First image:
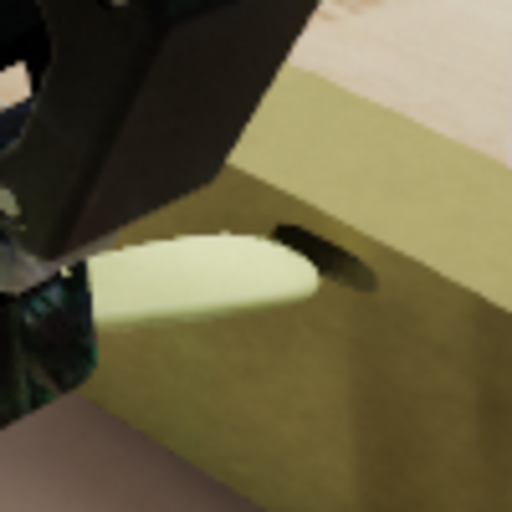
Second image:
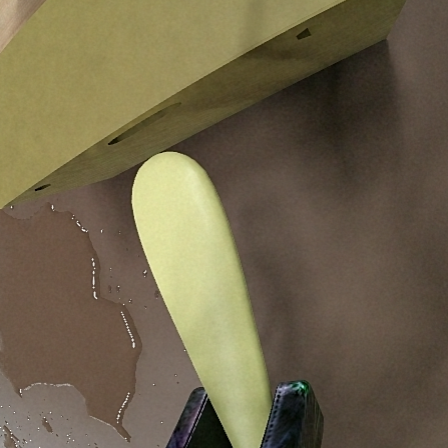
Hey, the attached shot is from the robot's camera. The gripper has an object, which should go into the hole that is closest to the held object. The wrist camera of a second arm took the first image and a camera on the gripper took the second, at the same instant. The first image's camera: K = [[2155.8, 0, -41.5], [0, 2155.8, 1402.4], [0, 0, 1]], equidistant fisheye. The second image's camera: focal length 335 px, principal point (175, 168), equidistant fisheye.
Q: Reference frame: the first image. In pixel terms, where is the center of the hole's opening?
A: (324, 257)
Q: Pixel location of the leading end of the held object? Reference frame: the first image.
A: (297, 261)
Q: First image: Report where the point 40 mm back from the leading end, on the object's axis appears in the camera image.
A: (124, 290)
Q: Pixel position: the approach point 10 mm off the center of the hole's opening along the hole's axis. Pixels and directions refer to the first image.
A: (283, 272)
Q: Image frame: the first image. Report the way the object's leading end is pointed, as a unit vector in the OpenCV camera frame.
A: [0.75, -0.45, 0.48]
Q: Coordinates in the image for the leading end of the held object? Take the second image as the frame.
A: (155, 155)
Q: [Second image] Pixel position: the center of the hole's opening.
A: (142, 125)
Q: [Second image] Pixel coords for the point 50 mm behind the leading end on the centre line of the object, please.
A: (223, 355)
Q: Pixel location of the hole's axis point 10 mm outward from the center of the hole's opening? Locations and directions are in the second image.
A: (158, 162)
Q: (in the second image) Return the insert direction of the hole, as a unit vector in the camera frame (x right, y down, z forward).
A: [-0.40, -0.91, 0.06]
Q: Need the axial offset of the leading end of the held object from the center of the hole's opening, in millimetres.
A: 8.6 mm
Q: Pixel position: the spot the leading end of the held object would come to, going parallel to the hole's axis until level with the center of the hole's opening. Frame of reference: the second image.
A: (141, 122)
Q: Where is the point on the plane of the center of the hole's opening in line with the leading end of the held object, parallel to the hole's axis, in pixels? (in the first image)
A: (332, 249)
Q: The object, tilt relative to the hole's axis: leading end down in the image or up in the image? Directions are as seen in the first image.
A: Down
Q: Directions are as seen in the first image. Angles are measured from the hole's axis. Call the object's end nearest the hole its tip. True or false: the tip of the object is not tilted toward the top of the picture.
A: True
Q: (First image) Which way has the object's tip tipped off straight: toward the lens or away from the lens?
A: Away from the lens, by 6°.
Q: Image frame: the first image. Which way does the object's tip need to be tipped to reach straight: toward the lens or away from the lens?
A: Toward the lens, by 6°.
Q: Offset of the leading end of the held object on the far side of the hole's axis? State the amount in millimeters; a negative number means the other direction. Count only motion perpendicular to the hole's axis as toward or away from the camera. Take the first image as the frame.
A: -2.6
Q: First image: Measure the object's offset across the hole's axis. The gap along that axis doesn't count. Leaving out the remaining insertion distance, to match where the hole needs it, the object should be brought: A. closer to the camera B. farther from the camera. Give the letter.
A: B
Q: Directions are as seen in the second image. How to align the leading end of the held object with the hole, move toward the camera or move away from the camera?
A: Away
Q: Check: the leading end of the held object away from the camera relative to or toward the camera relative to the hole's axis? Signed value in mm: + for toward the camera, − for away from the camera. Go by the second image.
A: 2.7
